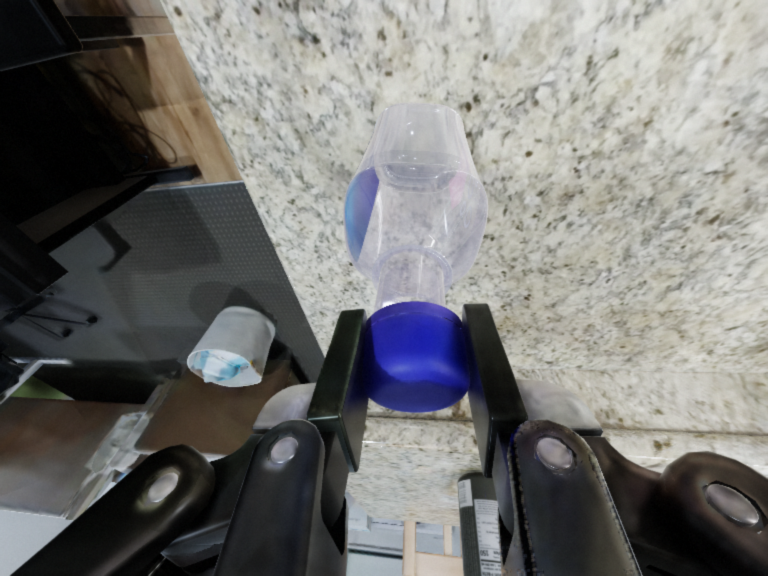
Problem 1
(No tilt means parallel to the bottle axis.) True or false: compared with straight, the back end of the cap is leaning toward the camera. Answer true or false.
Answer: false
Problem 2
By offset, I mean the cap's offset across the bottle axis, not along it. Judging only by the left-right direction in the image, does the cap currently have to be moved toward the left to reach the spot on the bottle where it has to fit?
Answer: Yes
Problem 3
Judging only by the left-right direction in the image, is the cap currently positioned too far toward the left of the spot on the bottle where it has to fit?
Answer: No
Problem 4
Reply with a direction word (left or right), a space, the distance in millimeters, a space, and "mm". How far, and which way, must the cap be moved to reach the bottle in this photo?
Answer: left 1.4 mm
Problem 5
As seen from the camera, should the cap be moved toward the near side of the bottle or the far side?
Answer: far
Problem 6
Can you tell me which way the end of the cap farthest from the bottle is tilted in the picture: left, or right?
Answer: Right
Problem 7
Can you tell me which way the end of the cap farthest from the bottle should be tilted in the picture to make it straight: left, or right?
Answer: Left
